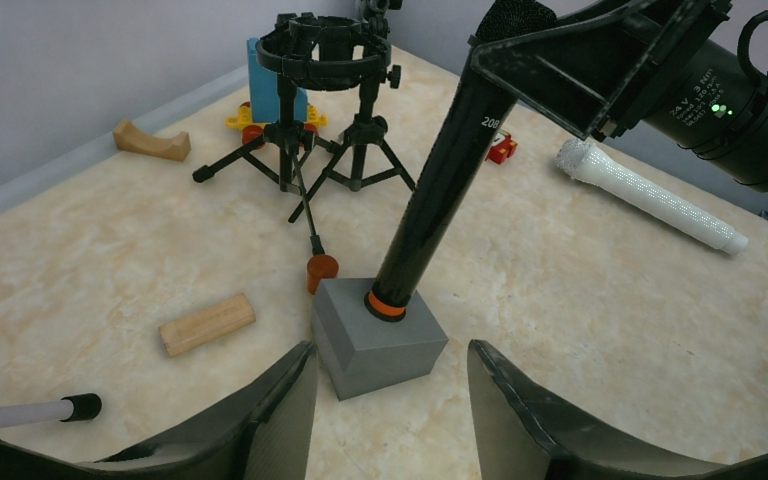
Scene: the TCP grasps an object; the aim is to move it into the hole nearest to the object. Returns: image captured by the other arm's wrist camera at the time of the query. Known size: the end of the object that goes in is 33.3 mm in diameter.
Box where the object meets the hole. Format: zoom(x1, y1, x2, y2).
zoom(310, 200, 470, 360)
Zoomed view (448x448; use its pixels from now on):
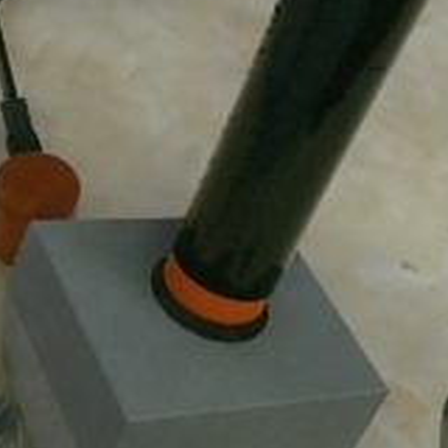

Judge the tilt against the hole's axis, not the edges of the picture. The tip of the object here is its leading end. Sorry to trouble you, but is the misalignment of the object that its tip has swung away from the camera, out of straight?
No

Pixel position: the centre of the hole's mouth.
(210, 296)

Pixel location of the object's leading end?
(212, 289)

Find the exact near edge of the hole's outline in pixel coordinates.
(191, 332)

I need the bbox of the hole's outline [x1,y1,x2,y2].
[150, 252, 268, 343]

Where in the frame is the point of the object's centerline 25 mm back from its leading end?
(243, 224)

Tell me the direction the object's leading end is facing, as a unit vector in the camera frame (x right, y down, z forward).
[-0.36, 0.81, 0.47]

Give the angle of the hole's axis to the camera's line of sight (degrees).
51.9°

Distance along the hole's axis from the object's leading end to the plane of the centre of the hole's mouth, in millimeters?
1.4 mm

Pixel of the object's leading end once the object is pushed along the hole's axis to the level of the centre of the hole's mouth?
(210, 292)
